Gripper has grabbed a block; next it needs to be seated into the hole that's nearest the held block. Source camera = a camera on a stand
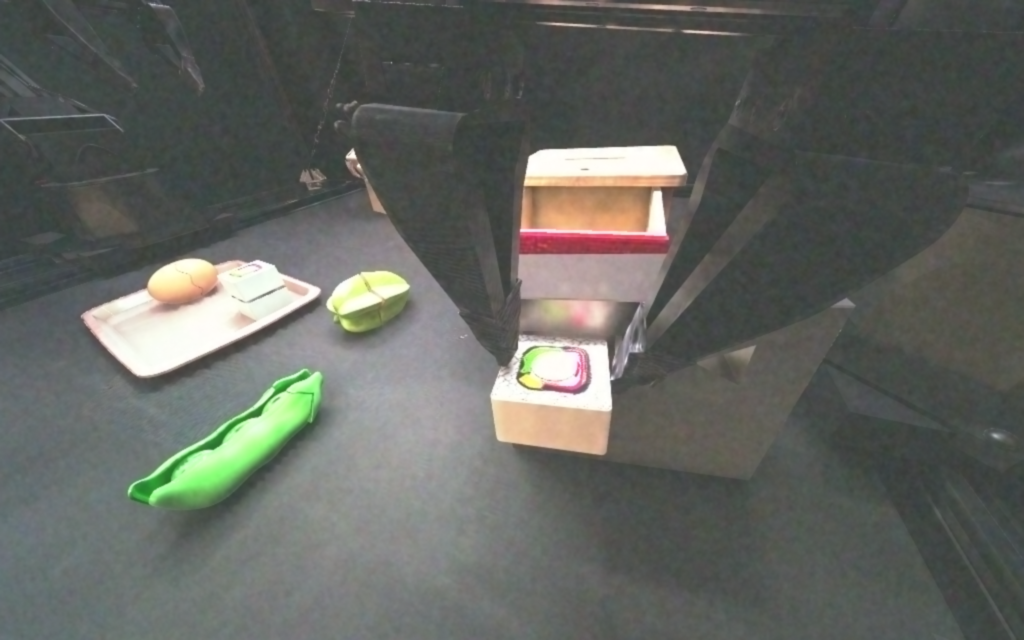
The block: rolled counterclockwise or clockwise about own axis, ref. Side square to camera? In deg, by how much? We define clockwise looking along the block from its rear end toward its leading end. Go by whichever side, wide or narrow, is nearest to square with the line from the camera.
counterclockwise, 7°
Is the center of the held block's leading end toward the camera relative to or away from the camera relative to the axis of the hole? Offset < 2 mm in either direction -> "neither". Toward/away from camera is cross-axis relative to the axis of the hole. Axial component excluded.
neither
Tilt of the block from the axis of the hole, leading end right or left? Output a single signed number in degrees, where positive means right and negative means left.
0
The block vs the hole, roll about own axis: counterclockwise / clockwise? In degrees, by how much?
clockwise, 1°
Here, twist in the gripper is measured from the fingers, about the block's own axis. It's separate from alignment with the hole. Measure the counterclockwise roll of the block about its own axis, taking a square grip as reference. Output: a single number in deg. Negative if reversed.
9
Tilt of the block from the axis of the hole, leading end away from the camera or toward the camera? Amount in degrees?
away, 4°
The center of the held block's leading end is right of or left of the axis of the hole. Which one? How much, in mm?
left, 4.8 mm
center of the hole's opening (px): (570, 354)
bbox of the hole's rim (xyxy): [522, 329, 622, 378]
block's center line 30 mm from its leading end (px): (549, 412)
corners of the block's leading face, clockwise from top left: (513, 333), (606, 339), (602, 380), (516, 372)
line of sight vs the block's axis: 38°
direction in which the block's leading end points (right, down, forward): [0.22, -0.52, 0.83]
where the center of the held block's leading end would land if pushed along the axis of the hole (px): (559, 352)
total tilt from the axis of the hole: 4°
